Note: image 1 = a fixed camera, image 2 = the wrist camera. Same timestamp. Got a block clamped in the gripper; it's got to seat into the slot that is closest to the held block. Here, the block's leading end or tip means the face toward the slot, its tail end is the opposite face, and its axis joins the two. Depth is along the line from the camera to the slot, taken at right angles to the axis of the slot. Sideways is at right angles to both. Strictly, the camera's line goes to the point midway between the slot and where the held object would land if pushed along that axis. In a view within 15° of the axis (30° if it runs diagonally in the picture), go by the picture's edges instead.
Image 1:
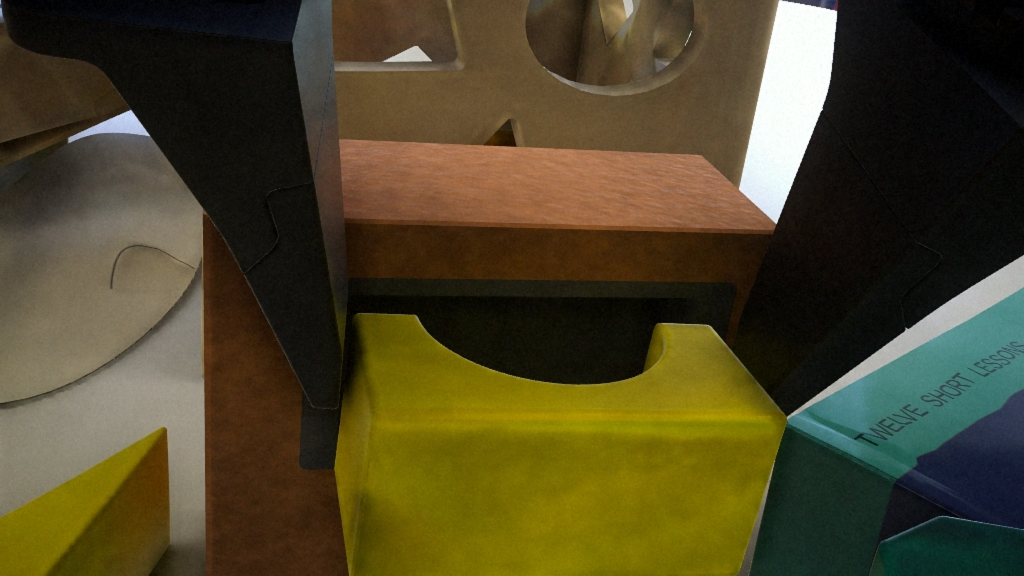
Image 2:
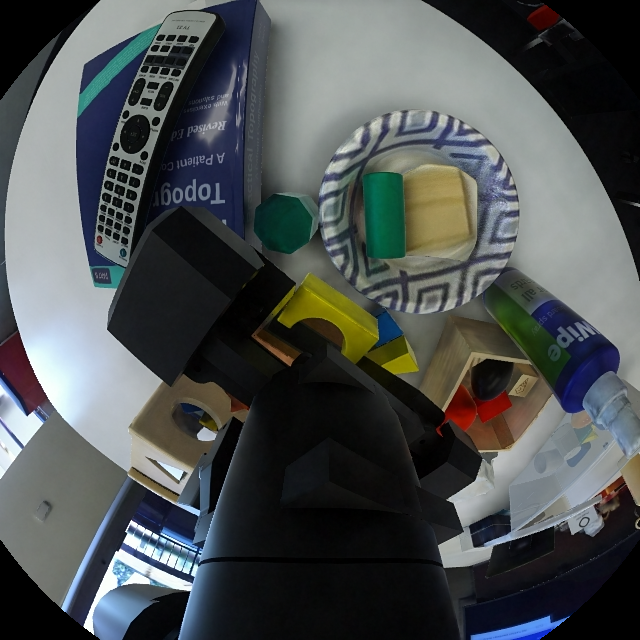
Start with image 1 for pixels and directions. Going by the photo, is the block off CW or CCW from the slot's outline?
It's off 3° CW.
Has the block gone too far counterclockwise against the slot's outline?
No
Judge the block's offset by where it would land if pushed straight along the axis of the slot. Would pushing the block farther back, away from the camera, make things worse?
No
